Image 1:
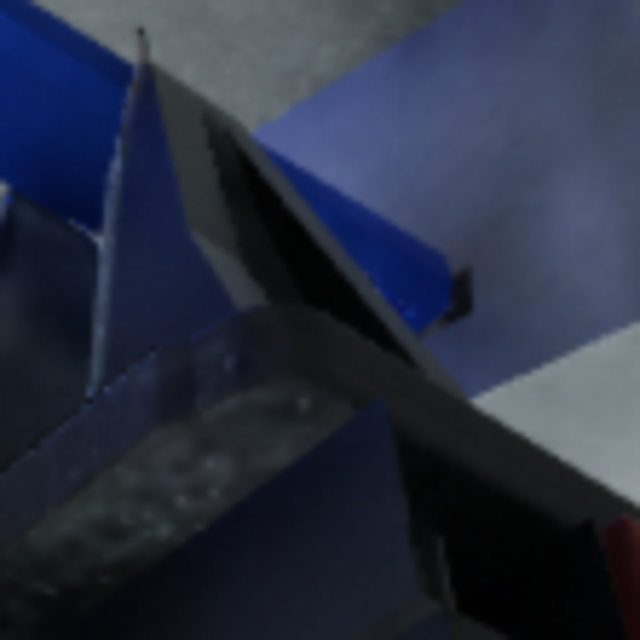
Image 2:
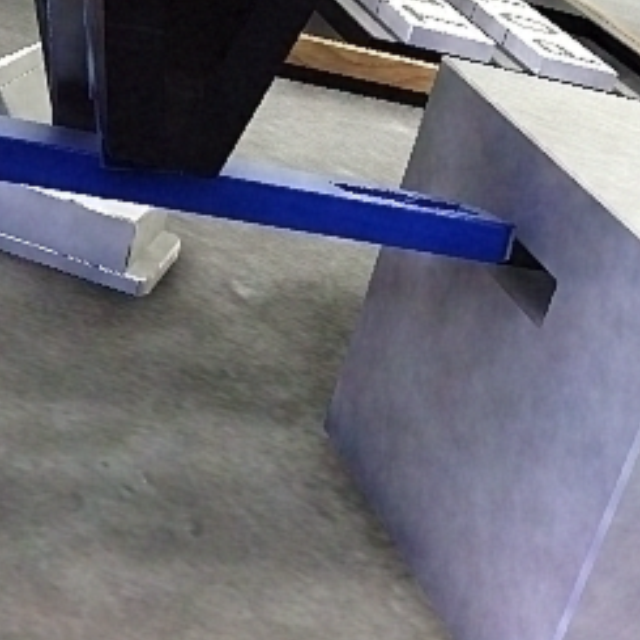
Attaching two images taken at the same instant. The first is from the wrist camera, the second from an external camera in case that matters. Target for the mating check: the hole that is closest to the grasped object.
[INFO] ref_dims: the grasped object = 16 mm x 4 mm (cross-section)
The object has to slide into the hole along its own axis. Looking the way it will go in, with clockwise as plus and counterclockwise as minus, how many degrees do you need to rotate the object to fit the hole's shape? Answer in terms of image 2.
+12°
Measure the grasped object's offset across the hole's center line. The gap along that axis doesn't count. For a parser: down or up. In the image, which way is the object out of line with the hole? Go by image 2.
up
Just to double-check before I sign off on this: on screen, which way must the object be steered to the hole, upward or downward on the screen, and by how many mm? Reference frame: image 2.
Downward, 3.4 mm
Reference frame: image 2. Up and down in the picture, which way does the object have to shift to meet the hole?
Down
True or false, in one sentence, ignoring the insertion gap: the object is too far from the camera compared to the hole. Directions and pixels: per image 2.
True, it is too far from the camera.
